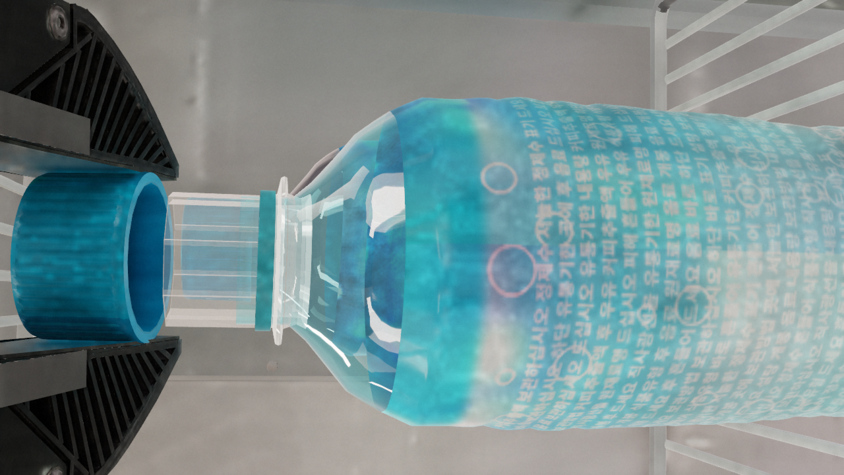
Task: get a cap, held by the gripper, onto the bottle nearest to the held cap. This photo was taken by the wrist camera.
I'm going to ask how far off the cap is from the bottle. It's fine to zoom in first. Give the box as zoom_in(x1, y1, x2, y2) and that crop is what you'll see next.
zoom_in(0, 180, 280, 460)
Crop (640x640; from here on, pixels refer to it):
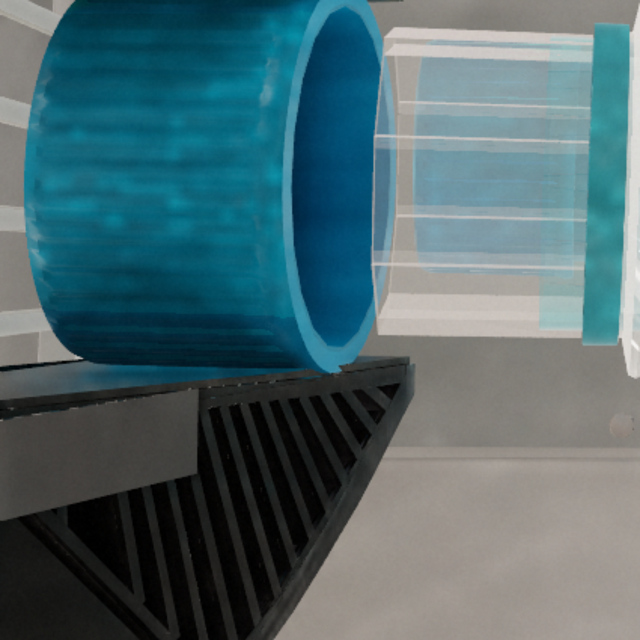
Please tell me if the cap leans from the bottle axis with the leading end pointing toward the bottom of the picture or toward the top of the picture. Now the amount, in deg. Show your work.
Leading end at (346, 177)
20 mm back along its center line: (99, 174)
If it were straight, that would be at (86, 171)
The difference has a component of 3.2 px toward the bottom of the picture
At about 12.5 px/mm, that's 3.2 / 12.5 = 0.3 mm
Its rear end leans asin(0.3 / 20) = 1° that way, so its leading end points toward the top of the picture
So: up, 1°
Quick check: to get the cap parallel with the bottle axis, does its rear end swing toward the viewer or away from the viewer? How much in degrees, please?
toward, 10°
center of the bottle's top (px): (386, 178)
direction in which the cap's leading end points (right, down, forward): [1.00, 0.01, 0.00]
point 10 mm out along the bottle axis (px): (260, 175)
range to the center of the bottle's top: 18.8 cm
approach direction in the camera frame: [0.98, 0.03, 0.17]
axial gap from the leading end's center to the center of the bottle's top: 2.8 mm
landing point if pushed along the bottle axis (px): (382, 178)
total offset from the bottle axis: 3.5 mm
